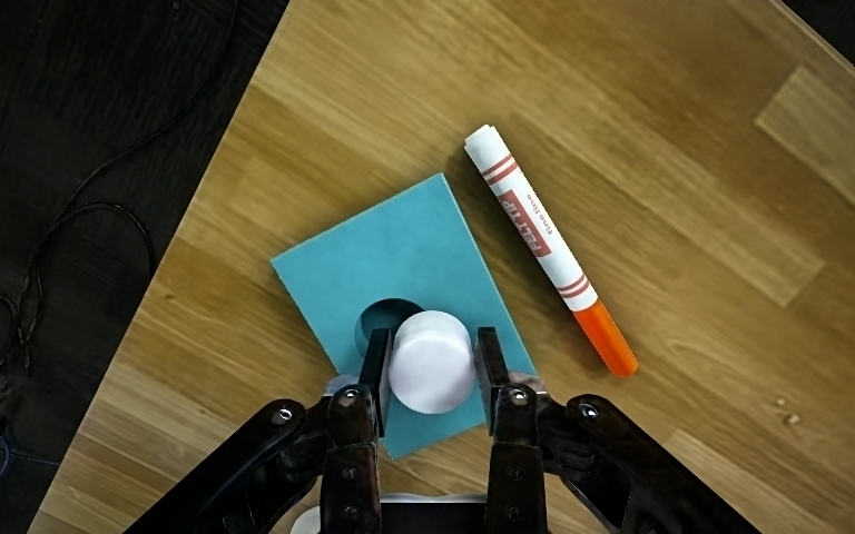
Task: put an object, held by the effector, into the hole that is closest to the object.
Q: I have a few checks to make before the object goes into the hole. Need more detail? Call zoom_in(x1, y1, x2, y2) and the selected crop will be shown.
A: zoom_in(290, 220, 520, 450)
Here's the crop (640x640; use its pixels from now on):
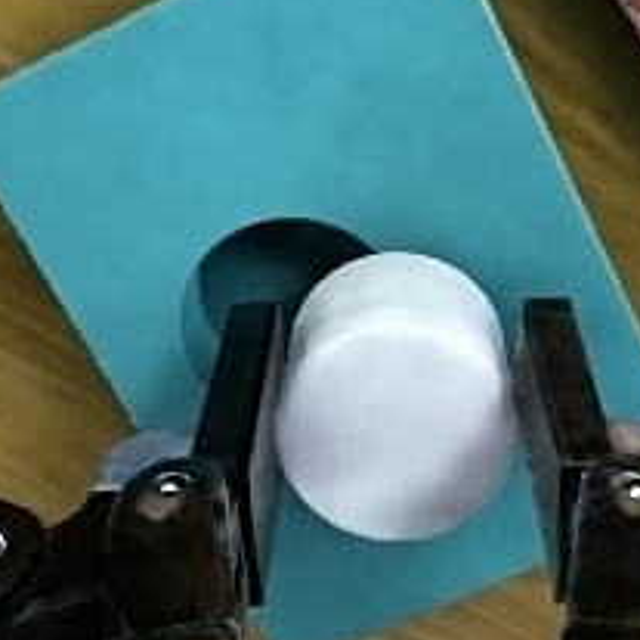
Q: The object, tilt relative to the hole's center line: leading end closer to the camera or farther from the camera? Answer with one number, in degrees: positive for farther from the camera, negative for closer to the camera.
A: 0
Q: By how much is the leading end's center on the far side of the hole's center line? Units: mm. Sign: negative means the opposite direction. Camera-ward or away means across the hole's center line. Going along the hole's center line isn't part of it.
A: 2.3
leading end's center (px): (397, 352)
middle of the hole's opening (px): (293, 325)
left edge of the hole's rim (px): (180, 314)
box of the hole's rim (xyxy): [180, 217, 407, 427]
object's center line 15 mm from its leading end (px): (396, 399)
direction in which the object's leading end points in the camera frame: [0.02, -0.25, 0.97]
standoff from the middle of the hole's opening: 1.1 mm
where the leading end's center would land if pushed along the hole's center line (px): (397, 349)
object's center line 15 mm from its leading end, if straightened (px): (397, 400)
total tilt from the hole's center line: 1°
